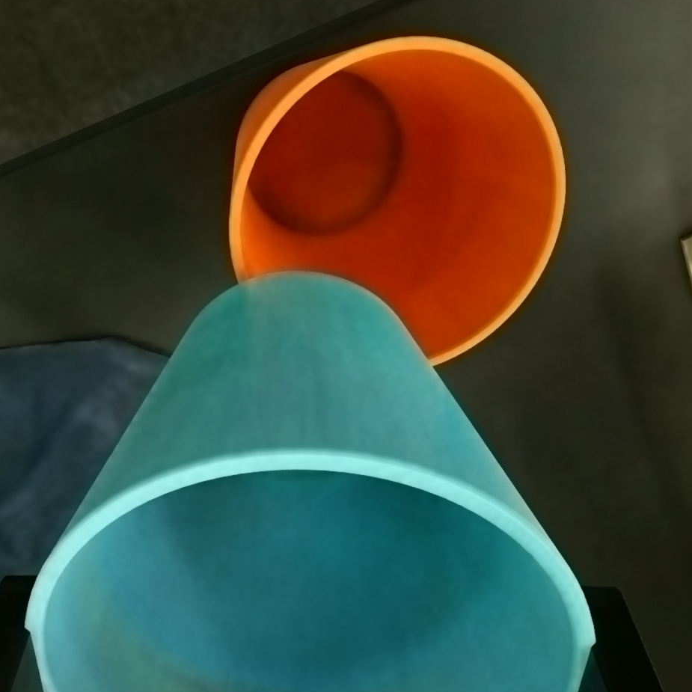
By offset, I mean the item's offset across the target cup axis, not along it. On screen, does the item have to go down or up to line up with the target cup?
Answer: Up
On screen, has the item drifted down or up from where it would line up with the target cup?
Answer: Down
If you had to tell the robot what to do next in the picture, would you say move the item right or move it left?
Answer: I'd say move it right.
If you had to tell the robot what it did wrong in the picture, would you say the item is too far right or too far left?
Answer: I'd say it's too far left.
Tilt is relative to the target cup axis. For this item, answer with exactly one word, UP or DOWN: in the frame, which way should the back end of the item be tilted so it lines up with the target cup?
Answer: UP
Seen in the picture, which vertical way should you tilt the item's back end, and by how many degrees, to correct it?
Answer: Up, 3°
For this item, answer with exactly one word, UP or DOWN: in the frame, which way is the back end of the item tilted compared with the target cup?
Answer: DOWN
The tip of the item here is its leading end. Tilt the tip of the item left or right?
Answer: Left
